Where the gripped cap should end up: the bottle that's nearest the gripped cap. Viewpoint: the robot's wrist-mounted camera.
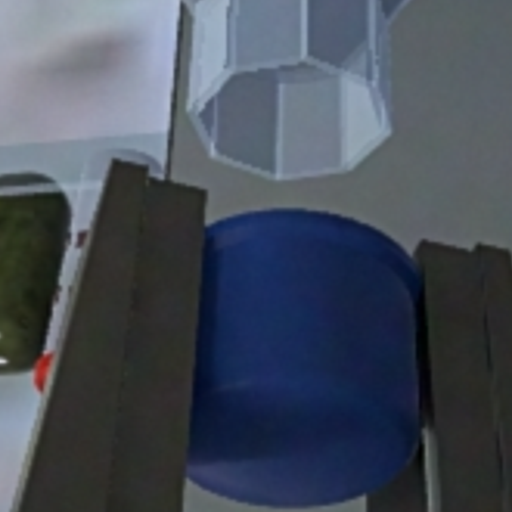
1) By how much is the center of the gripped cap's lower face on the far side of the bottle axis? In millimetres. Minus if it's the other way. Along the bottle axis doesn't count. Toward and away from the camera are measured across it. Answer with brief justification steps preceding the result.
Leading end at (289, 295), bottle at (290, 123)
Gap along the axis ≈ 24.6 mm
Pushed straight on, it lands at (292, 140)
Its miss has a component of 17.3 px farther from the camera
Scale that way ≈ 4.41 px/mm
Offset = 17.3 / 4.41 = 3.9 mm
=> 3.9
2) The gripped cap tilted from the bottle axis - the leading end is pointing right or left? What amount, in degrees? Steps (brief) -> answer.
Leading end at (289, 295)
20 mm back along its center line: (287, 431)
If it were straight, that would be at (286, 442)
The difference has a component of 0.3 px right
At about 8.46 px/mm, that's 0.3 / 8.46 = 0.0 mm
Its back end leans asin(0.0 / 20) = 0° that way
=> 0°
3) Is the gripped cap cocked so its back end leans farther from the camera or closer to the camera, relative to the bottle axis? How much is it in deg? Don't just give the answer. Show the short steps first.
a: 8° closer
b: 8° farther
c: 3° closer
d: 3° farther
If it were straight, the gripped cap would be seen about 61° from end-on
It's seen about 53° from end-on
Its back end leans 61 - 53 = 8° closer to the camera, so its leading end points farther from the camera
=> a
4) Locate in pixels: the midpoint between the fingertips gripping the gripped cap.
(289, 270)
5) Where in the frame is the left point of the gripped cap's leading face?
(157, 292)
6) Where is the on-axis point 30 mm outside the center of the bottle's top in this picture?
(286, 318)
